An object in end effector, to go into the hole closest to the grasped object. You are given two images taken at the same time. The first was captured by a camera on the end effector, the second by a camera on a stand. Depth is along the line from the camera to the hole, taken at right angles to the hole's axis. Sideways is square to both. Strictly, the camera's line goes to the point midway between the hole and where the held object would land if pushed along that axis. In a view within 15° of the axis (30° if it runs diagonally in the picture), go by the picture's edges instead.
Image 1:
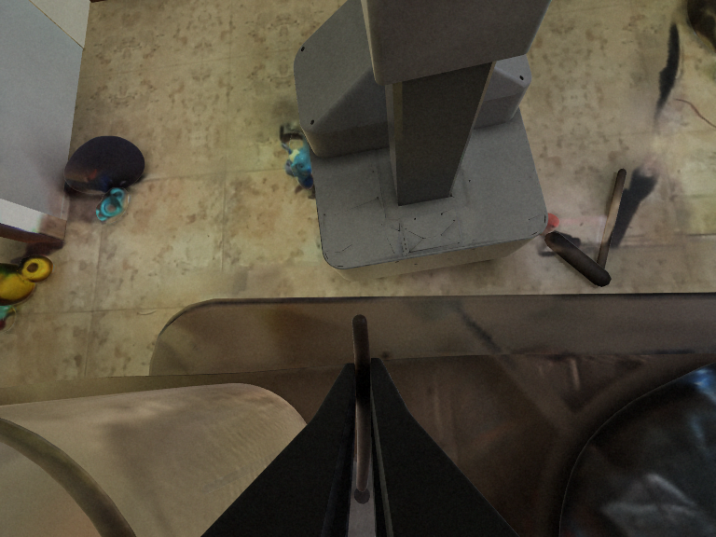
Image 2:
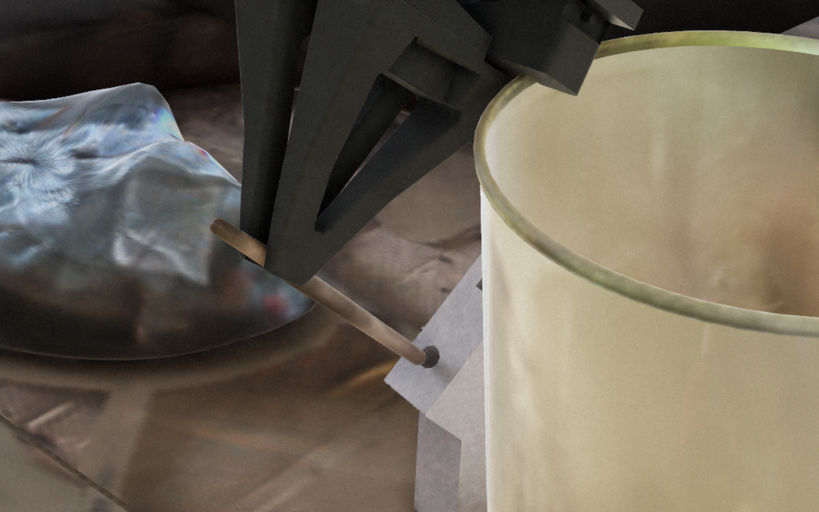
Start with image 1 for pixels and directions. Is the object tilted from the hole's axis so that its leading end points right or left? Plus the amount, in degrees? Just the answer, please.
Left, 1 deg
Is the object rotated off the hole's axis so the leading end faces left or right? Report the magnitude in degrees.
Left, 1 deg
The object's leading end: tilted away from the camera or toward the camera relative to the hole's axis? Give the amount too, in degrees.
Toward, 1 deg
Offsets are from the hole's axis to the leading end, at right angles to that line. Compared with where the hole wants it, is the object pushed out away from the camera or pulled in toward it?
Pushed out
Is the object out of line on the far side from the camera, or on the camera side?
On the far side from the camera, 2 mm.
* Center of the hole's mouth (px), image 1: [362, 495]
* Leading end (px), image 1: [362, 487]
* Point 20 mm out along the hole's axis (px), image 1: [361, 473]
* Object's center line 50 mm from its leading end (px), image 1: [361, 423]
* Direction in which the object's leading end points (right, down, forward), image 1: [0.01, 0.83, 0.56]
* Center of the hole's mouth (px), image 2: [429, 357]
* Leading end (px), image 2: [421, 359]
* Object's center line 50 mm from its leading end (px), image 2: [326, 297]
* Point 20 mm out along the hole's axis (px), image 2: [394, 332]
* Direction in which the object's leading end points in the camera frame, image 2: [0.52, 0.37, 0.77]
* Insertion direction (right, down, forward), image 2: [0.50, 0.39, 0.77]
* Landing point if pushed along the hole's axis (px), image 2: [426, 362]
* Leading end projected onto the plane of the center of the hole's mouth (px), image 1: [362, 490]
